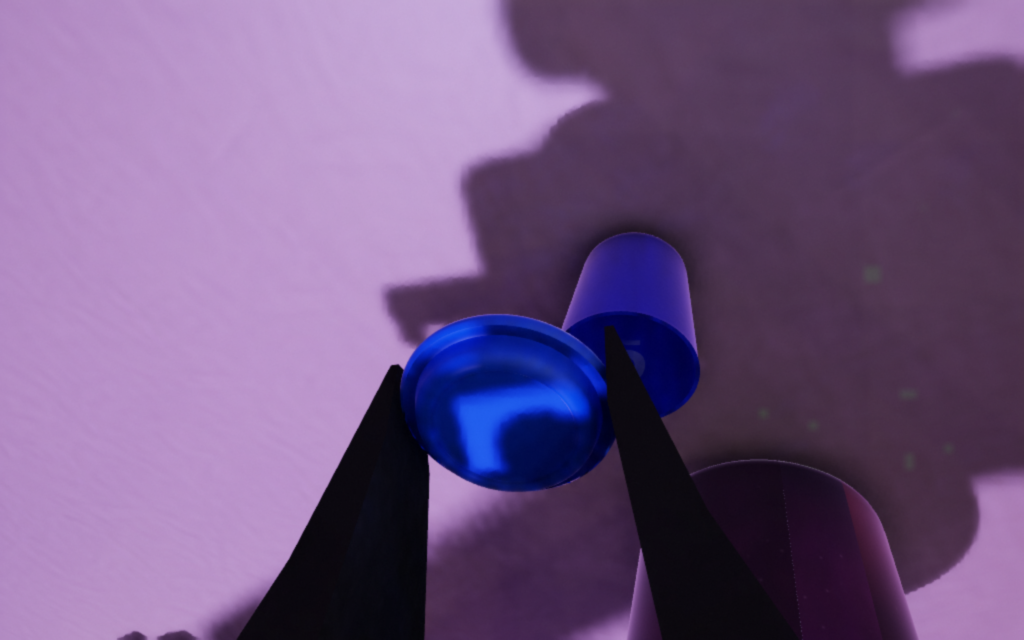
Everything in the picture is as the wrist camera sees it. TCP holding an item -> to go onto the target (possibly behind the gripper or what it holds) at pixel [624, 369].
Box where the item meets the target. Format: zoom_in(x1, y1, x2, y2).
zoom_in(250, 60, 770, 580)
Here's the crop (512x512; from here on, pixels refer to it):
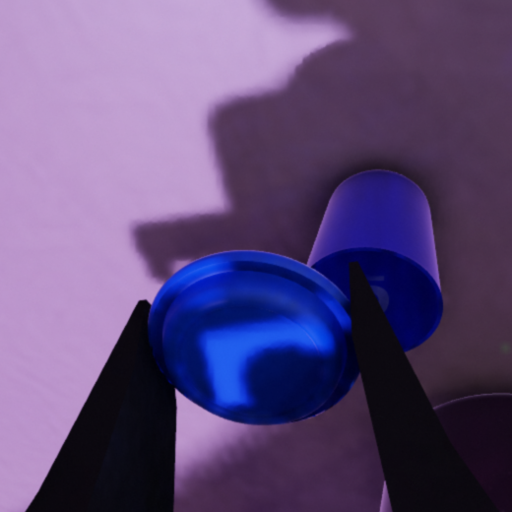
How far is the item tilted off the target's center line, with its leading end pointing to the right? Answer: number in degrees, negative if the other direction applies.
-1
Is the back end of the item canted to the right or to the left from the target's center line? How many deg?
Right, 1°
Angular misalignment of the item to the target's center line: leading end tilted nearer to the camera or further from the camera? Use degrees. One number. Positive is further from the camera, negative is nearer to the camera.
5
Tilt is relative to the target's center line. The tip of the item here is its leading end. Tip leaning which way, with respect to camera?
Away from the camera.
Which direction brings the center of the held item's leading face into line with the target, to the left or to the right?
Right
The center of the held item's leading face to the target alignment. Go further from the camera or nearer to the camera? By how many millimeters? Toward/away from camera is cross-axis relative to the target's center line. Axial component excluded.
Further, 13.0 mm
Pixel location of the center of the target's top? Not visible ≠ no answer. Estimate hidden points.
x=368, y=305
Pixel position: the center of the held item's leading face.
x=255, y=337
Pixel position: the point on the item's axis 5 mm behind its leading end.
x=251, y=356
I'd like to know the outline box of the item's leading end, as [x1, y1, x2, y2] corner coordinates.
[150, 246, 364, 416]
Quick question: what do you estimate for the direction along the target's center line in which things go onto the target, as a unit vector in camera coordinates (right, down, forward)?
[0.18, -0.61, 0.77]
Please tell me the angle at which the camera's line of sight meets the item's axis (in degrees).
40°
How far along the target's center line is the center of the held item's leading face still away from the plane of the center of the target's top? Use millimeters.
28.6 mm
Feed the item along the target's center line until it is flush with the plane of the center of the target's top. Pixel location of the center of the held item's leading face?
x=281, y=240
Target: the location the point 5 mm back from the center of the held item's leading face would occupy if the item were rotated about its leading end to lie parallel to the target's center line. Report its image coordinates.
x=250, y=357
